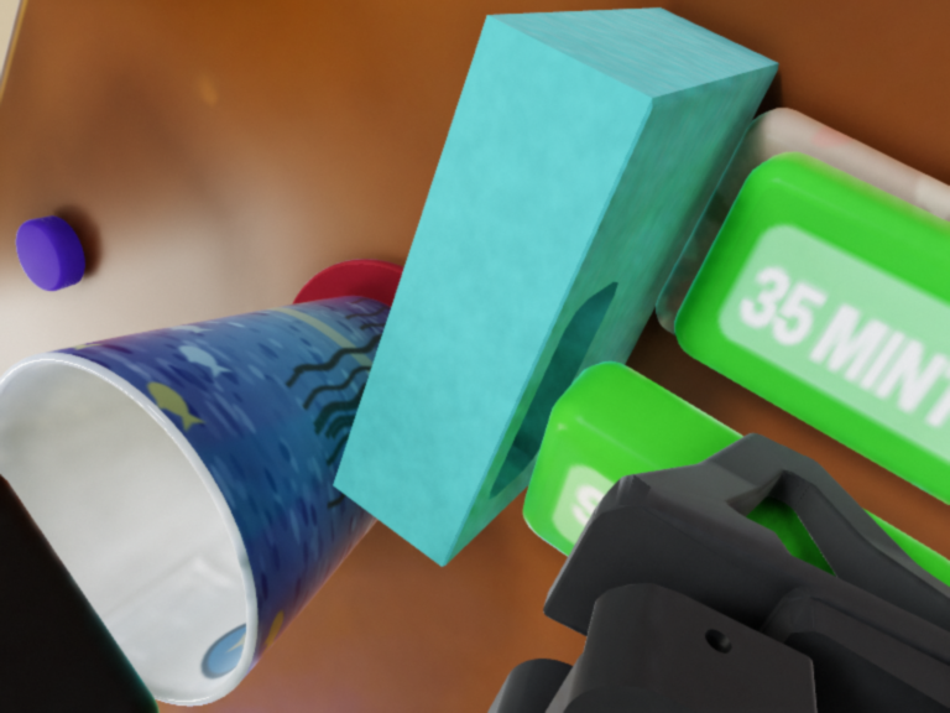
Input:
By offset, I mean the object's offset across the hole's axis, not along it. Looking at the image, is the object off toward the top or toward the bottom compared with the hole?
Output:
It's off toward the bottom of the image.
